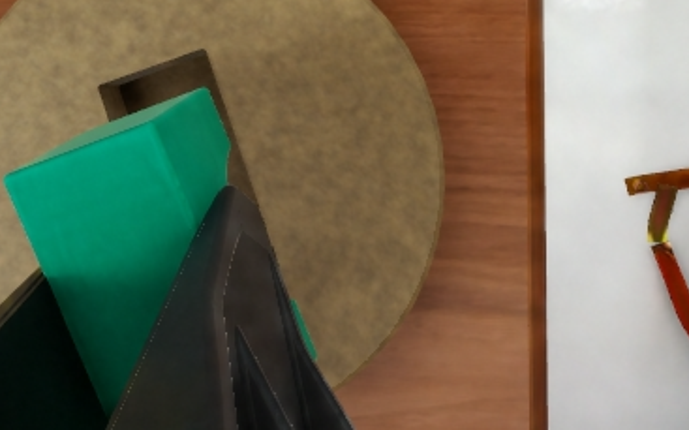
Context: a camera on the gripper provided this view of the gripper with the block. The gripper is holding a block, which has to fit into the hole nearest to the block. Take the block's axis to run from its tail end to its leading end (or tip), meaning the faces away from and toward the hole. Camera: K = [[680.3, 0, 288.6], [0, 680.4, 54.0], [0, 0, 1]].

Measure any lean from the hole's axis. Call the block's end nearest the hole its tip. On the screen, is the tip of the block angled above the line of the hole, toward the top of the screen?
Yes
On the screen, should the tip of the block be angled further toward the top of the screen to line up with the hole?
No
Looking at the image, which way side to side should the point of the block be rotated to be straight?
Left
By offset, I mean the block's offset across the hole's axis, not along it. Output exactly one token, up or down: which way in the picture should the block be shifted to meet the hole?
up
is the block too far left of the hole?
no
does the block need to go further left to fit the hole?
yes
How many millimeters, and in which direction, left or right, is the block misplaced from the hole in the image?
11.9 mm, right
